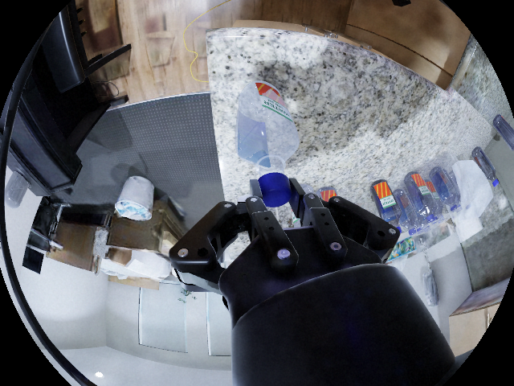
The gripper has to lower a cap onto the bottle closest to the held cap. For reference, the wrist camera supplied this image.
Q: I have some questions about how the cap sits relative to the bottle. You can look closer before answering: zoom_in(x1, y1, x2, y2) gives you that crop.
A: zoom_in(210, 120, 310, 220)
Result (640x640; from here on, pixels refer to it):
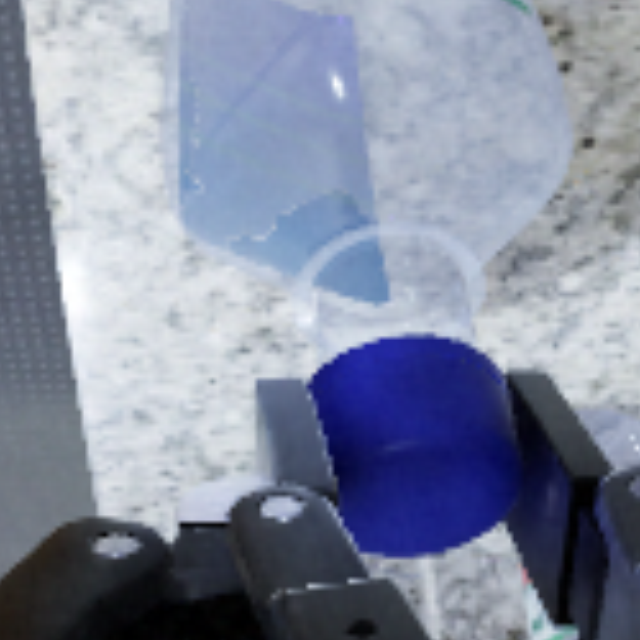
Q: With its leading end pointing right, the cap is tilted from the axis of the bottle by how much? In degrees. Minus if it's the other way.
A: -0.9
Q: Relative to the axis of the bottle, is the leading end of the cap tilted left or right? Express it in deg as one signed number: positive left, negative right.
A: +0.9
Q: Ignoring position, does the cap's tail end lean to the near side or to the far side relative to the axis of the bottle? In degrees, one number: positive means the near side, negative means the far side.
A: +3.6
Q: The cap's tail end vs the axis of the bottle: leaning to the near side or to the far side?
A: Near side
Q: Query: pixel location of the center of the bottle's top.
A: (397, 368)
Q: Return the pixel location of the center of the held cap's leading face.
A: (401, 404)
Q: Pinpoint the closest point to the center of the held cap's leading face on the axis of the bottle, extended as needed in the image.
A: (404, 412)
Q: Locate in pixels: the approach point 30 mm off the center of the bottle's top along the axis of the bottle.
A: (423, 540)
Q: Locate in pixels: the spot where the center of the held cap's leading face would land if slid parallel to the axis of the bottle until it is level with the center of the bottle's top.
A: (395, 360)
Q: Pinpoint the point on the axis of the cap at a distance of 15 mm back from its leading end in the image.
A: (415, 487)
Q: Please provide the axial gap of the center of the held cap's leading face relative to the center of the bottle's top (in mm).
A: 8.2 mm
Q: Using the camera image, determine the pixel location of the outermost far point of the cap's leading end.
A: (411, 466)
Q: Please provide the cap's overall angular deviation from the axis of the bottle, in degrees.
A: 3.7 deg
